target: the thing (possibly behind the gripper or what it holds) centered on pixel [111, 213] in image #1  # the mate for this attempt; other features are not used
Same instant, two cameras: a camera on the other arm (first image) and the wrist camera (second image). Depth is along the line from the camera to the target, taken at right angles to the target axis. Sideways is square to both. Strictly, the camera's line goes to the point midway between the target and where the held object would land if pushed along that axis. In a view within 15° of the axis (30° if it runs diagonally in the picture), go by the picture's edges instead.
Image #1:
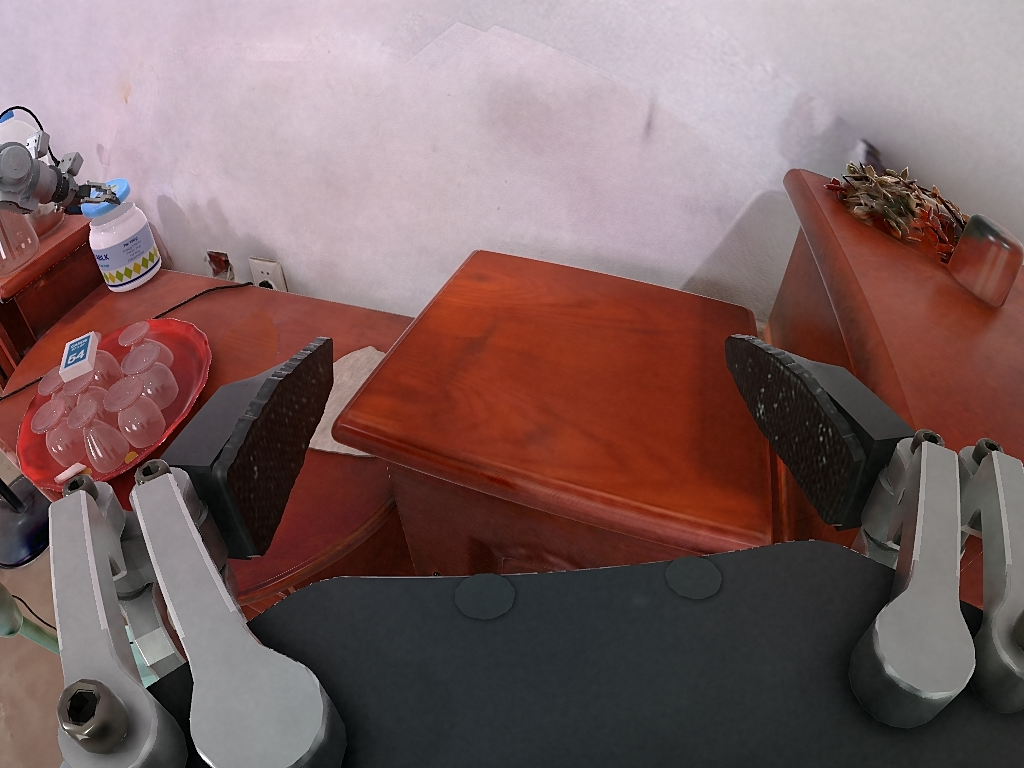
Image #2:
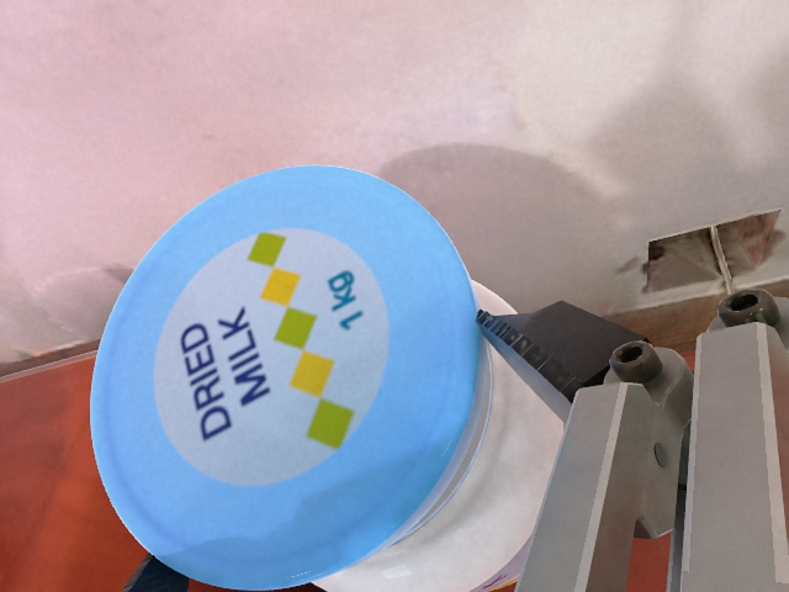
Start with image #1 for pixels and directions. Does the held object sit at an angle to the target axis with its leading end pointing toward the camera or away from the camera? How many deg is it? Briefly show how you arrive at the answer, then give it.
If it were straight, the held object would be seen about 77° from end-on
It's seen about 67° from end-on
Its rear end leans 77 - 67 = 10° toward the camera, so its leading end points away from the camera
Final answer: Away, 10 degrees
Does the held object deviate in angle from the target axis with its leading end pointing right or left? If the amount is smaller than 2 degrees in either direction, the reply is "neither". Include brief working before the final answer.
Leading end at x=106, y=200
10 mm back along its center line: x=105, y=196
If it were straight, that would be at x=105, y=196
The difference has a component of 0.4 px left
At about 0.46 px/mm, that's 0.4 / 0.46 = 0.9 mm
Its rear end leans asin(0.9 / 10) = 5° that way, so its leading end points right
Final answer: Right
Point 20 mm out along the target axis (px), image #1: x=108, y=205
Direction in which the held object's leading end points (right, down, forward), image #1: [-0.08, 0.58, 0.81]
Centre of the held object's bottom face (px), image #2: x=291, y=357
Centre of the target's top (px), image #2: x=343, y=386
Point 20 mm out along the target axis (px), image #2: x=313, y=368
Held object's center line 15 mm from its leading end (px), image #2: x=265, y=345
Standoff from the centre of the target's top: 31.8 mm
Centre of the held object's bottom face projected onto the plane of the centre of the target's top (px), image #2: x=342, y=387
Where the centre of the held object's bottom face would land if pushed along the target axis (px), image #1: x=111, y=213
